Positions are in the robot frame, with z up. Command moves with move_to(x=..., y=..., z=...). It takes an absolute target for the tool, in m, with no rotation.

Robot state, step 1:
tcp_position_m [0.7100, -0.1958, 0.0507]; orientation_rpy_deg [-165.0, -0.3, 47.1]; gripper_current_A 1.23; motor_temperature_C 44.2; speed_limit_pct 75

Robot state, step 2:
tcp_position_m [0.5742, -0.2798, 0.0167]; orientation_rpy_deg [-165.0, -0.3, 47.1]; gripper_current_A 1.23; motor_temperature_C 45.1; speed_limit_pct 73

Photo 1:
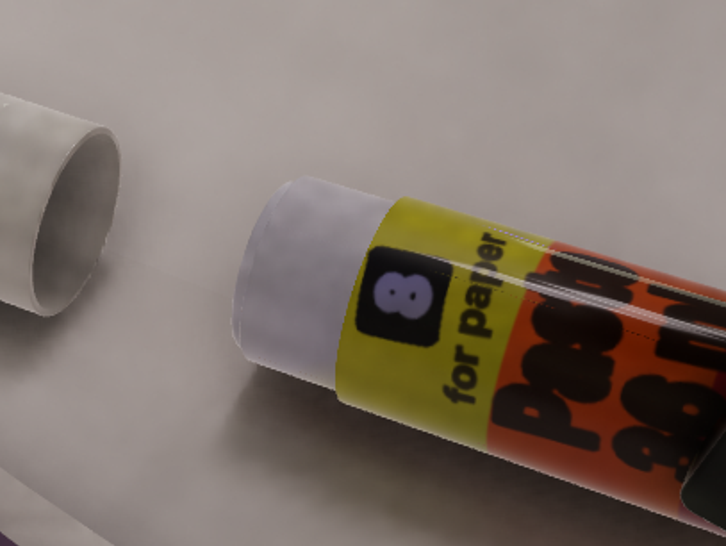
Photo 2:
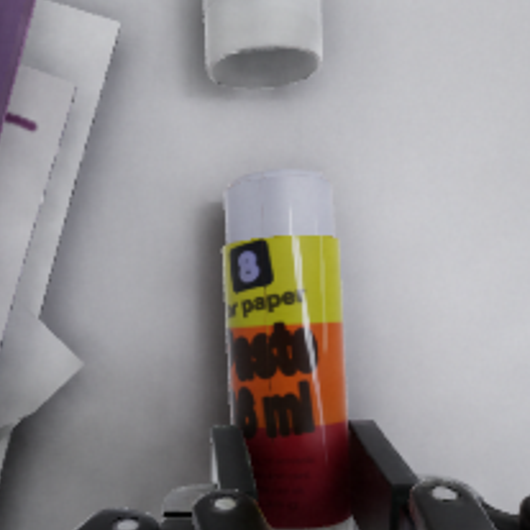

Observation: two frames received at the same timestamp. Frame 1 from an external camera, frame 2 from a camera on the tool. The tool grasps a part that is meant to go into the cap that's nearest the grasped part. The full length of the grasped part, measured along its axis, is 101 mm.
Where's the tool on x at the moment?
0.5742
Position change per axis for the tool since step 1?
[-0.1358, -0.0840, -0.0340]
